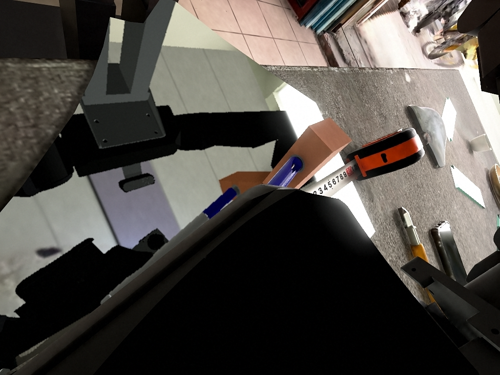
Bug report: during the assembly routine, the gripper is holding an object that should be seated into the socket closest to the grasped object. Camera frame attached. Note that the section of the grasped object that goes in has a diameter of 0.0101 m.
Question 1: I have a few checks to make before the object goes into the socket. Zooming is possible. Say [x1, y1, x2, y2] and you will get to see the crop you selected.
[230, 120, 330, 220]
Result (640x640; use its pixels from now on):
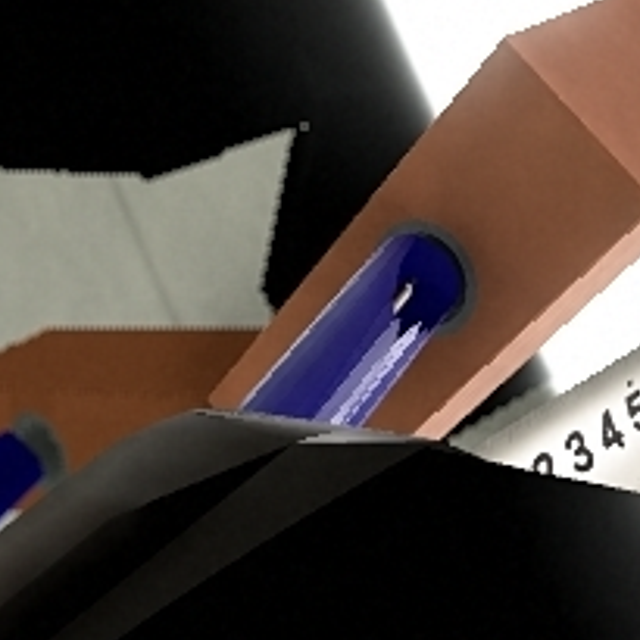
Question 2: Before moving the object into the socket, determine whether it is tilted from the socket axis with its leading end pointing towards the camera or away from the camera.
away
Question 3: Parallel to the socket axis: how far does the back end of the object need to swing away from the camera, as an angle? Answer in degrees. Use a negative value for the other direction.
+4.5
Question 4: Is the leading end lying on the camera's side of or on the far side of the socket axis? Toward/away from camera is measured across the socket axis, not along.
camera's side
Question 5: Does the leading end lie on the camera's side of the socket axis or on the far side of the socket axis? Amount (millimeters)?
2 mm to the camera's side
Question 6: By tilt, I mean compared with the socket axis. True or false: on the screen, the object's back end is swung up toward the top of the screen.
False
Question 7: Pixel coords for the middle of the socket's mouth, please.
(423, 279)
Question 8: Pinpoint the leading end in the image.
(416, 276)
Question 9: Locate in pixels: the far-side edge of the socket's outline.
(389, 298)
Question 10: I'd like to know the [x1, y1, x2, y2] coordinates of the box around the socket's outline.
[382, 231, 466, 326]
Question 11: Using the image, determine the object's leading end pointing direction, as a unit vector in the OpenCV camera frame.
[0.53, -0.55, 0.65]
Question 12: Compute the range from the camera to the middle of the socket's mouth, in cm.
15.8 cm
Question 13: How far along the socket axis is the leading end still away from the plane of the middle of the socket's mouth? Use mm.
3 mm
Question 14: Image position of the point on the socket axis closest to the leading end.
(410, 286)
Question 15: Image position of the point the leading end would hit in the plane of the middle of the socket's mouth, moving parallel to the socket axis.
(430, 268)
